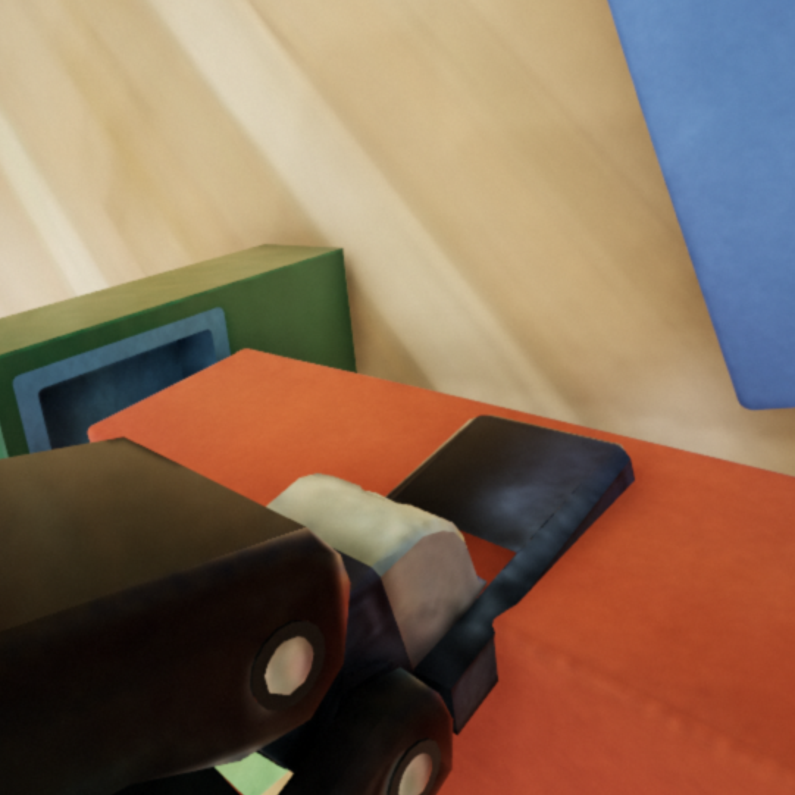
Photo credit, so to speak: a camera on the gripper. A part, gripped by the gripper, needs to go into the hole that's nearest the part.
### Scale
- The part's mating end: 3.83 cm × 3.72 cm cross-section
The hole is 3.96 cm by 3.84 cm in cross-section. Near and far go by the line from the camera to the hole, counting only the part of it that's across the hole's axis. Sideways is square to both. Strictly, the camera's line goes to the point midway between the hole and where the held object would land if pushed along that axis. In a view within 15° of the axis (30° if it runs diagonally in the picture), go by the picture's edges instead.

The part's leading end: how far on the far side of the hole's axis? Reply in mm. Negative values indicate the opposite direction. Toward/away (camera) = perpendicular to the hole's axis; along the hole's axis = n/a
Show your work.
Leading end at x=193, y=465, hole at x=149, y=444
Gap along the axis ≈ 7.7 mm
Pushed straight in, it lands at x=172, y=456
Its miss has a component of 25.9 px farther from the camera
Scale that way ≈ 3.92 px/mm
Offset = 25.9 / 3.92 = 6.6 mm
Answer: 6.6

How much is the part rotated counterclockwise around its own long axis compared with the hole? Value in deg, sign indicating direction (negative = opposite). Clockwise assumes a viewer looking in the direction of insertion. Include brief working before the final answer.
Across its leading end, its midline runs from x=110, y=513 to x=264, y=423
Matched to the hole, that would run from x=108, y=505 to x=265, y=431
So it's rolled about 5° counterclockwise
Answer: 5

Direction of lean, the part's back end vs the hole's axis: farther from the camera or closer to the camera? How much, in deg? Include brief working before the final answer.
If it were straight, the part would be seen about 39° from end-on
It's seen about 38° from end-on
Its back end leans 39 - 38 = 1° closer to the camera, so its leading end points farther from the camera
Answer: closer, 1°

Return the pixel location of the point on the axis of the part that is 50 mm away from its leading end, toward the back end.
x=378, y=555

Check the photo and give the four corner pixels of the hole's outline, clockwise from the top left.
x=36, y=389, x=211, y=328, x=238, y=488, x=81, y=572

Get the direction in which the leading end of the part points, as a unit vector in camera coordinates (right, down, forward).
[-0.64, -0.13, 0.76]

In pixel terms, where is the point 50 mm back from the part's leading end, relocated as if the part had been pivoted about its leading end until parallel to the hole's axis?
x=382, y=551

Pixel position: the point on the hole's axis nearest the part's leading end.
x=169, y=454
